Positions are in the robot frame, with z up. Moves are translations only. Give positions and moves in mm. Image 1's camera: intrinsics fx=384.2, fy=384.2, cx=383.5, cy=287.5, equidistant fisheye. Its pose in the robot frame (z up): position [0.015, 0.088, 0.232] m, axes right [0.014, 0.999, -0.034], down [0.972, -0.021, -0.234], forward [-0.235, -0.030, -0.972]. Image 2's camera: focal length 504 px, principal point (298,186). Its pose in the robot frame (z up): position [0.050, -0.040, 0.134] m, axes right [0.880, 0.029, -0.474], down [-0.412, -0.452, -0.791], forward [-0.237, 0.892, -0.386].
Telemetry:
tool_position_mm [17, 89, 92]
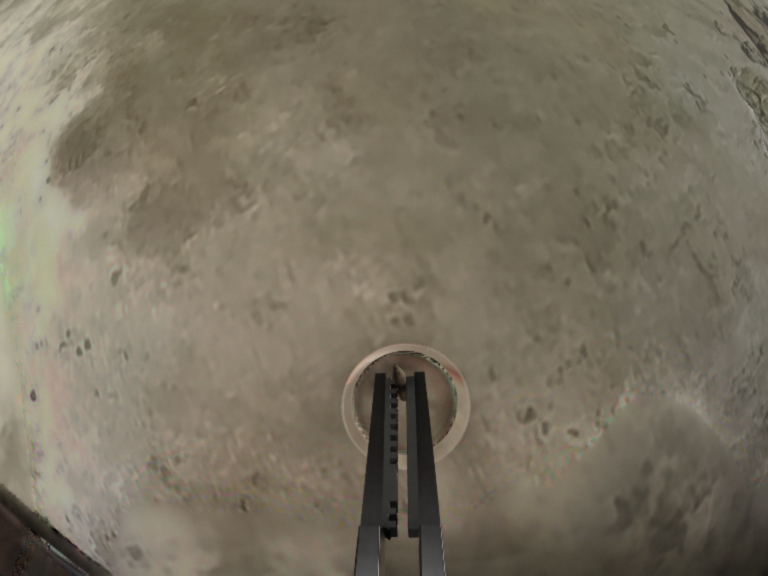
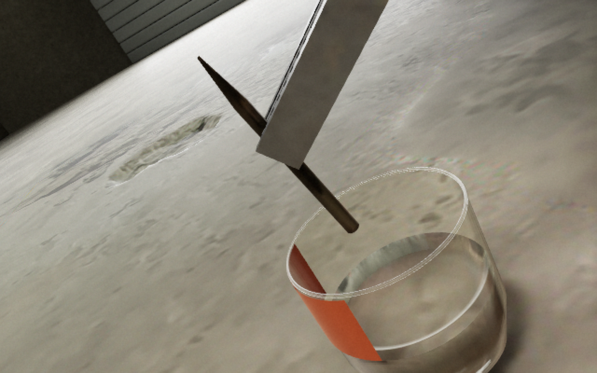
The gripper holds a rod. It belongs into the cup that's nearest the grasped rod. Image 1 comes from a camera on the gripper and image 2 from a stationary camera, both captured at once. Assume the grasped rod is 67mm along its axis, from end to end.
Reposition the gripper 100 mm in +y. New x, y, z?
[17, 189, 92]

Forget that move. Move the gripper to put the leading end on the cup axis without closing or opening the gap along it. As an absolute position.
[22, 90, 92]
